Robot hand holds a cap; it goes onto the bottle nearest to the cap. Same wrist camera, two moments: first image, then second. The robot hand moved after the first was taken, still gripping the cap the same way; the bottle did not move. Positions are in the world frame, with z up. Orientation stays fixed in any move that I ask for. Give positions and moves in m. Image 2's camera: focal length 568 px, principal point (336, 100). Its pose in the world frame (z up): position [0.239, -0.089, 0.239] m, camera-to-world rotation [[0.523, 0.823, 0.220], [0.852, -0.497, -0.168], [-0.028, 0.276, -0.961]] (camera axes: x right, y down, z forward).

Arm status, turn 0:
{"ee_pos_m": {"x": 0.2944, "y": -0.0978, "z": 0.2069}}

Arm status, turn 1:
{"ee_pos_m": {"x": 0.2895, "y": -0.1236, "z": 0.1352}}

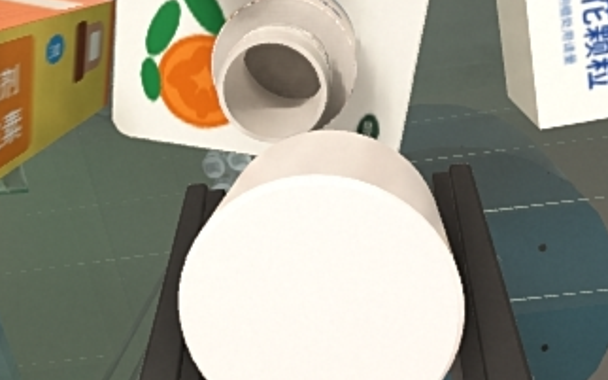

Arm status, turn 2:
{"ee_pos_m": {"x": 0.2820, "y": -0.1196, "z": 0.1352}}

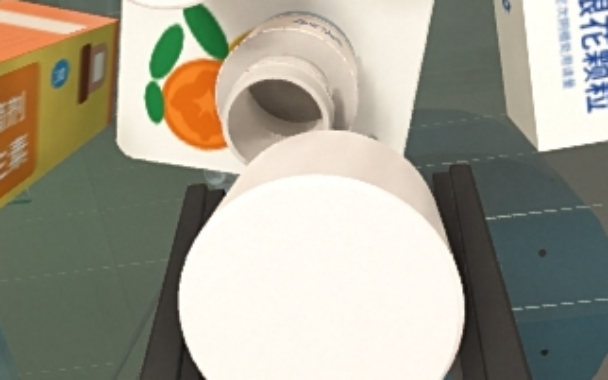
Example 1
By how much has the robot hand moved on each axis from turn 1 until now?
{"x": -0.0075, "y": 0.0040, "z": 0.0000}

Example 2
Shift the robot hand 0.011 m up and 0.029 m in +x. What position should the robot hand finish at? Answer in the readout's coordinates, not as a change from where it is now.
{"x": 0.3110, "y": -0.1196, "z": 0.1462}
